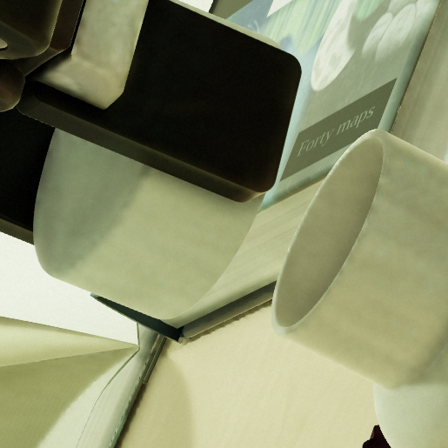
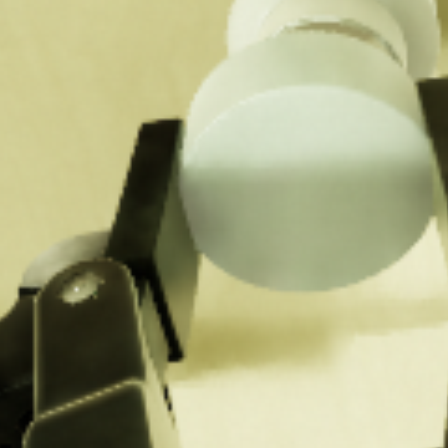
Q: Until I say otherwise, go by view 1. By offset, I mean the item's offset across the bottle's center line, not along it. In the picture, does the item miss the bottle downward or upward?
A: It misses downward in the picture.

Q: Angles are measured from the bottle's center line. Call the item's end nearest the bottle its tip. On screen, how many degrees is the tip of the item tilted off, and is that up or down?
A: 4°, up

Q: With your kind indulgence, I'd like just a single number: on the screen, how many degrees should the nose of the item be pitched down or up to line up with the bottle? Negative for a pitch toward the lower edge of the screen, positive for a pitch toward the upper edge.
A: -4°

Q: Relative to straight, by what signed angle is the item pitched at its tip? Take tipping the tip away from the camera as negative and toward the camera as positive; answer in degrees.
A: -8°

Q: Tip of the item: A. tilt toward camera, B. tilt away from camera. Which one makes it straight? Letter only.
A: A

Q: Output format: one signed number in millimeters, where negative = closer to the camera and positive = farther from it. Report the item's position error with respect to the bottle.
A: 2.0

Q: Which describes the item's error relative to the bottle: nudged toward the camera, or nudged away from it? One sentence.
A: It's nudged away from the camera.

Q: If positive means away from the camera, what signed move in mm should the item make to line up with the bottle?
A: -2.0 mm
